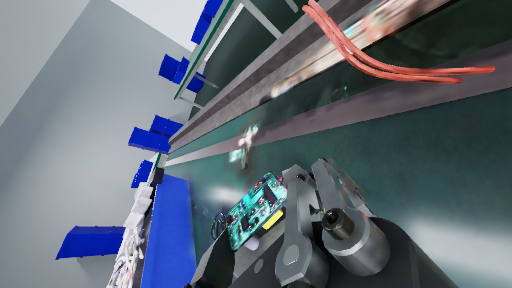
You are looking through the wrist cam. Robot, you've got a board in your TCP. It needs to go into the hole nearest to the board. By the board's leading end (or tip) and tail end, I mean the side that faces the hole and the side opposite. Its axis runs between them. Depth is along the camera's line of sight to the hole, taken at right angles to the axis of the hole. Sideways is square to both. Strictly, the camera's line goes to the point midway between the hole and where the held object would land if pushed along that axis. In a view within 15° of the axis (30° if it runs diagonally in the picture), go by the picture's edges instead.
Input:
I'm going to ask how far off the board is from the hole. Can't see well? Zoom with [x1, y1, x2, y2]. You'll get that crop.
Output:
[190, 138, 340, 288]
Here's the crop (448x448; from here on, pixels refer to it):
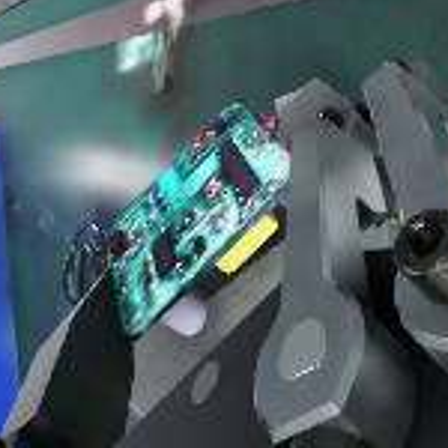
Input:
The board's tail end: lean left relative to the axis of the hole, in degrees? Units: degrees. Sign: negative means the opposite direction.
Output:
8
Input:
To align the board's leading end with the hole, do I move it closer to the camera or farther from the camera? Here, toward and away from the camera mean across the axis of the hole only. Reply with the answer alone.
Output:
farther
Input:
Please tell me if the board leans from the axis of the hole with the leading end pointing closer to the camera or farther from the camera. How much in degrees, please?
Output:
0 deg
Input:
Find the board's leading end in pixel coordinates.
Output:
(239, 237)
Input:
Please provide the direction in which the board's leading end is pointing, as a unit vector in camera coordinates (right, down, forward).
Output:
[0.66, 0.64, 0.39]
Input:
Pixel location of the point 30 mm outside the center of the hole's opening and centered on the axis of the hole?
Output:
(177, 178)
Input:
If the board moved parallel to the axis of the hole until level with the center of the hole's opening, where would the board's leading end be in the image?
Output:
(251, 251)
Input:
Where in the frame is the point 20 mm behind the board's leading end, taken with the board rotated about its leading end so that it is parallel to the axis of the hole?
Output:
(202, 197)
